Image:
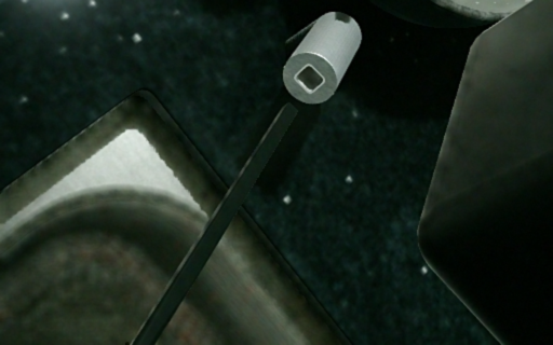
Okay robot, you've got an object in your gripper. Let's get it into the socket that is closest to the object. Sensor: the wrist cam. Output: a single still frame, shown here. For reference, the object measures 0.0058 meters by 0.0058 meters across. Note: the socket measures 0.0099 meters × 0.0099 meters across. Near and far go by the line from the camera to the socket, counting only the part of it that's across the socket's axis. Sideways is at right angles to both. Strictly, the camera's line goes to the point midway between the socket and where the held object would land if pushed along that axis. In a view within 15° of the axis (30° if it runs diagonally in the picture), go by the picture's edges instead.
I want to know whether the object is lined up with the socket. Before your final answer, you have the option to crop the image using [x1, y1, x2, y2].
[250, 50, 360, 160]
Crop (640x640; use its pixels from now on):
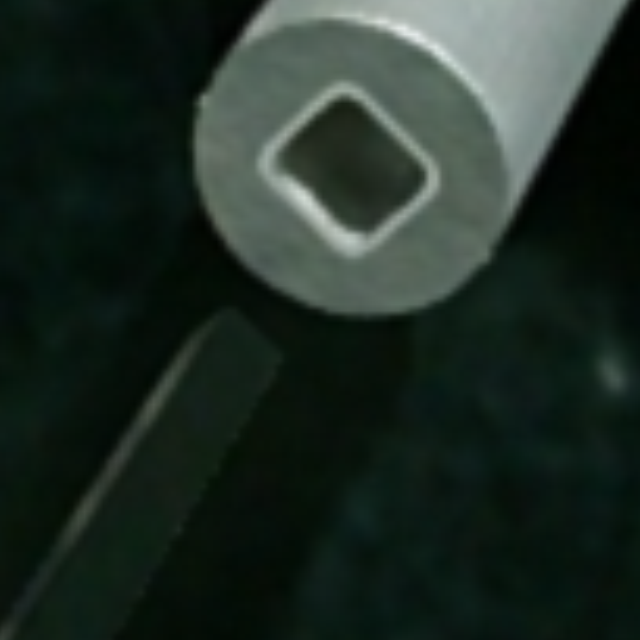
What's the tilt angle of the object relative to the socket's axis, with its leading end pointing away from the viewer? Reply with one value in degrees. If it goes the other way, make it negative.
+0.8
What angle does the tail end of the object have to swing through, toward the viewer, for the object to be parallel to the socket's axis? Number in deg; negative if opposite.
-0.8
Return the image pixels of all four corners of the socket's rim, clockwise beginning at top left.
(261, 164), (345, 86), (437, 178), (351, 253)
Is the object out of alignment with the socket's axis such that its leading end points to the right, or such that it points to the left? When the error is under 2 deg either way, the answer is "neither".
neither
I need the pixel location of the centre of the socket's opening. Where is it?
(348, 171)
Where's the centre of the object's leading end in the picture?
(236, 347)
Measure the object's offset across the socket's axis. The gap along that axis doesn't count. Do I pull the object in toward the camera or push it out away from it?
Pull it in toward the camera, 4 mm.
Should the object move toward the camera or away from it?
toward
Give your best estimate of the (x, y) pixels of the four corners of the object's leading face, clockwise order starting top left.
(182, 341), (234, 296), (291, 352), (238, 396)
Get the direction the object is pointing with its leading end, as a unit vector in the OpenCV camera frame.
[0.30, -0.54, 0.79]
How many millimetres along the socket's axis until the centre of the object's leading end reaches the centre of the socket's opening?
23 mm
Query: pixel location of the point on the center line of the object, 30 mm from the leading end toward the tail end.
(106, 555)
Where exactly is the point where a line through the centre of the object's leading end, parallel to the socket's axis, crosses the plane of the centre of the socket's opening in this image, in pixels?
(325, 206)
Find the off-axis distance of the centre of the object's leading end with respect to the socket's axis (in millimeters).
4 mm
